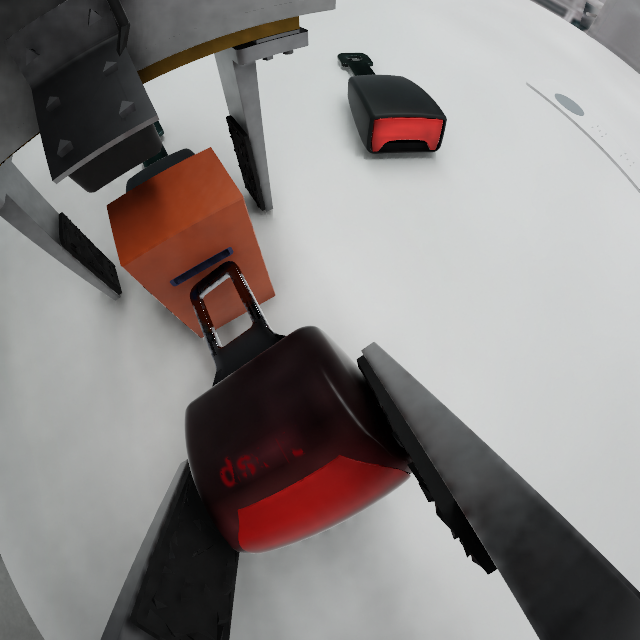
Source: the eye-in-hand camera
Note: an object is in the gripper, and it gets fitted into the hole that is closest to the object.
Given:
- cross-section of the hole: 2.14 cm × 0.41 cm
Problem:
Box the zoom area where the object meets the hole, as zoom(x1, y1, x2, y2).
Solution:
zoom(100, 160, 340, 400)
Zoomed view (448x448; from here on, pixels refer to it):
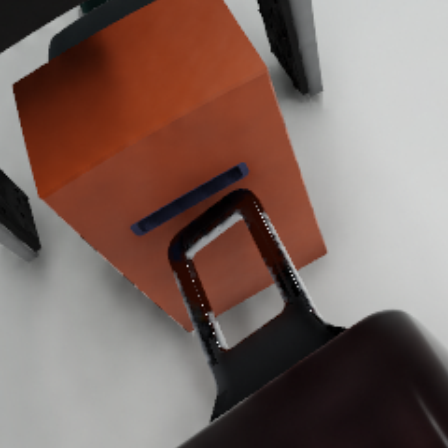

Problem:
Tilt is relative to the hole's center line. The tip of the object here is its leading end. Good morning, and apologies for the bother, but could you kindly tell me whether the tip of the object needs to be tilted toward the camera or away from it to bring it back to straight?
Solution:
Toward

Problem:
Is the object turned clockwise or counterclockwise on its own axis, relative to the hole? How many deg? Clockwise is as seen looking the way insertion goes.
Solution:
counterclockwise, 13°

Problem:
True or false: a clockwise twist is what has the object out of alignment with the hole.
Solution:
False

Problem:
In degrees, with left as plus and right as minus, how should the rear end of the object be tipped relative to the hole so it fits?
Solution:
-2°

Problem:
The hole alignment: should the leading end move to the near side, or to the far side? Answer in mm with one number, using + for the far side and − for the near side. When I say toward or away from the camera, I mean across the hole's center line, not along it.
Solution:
-4.5

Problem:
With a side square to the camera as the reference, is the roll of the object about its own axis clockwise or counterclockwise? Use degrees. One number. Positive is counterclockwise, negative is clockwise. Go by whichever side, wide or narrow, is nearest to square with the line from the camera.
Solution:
19

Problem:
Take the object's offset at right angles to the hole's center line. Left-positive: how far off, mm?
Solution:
-1.6 mm

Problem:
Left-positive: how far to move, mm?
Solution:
1.6 mm
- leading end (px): (206, 214)
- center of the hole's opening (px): (189, 199)
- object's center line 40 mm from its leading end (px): (287, 392)
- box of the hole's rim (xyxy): [135, 165, 243, 233]
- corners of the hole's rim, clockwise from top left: (135, 223), (238, 165), (243, 176), (144, 233)
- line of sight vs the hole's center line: 54°
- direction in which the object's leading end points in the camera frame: [-0.48, -0.75, 0.45]
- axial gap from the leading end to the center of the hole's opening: 1.7 mm
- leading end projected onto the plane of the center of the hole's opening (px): (203, 208)
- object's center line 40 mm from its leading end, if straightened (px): (303, 399)
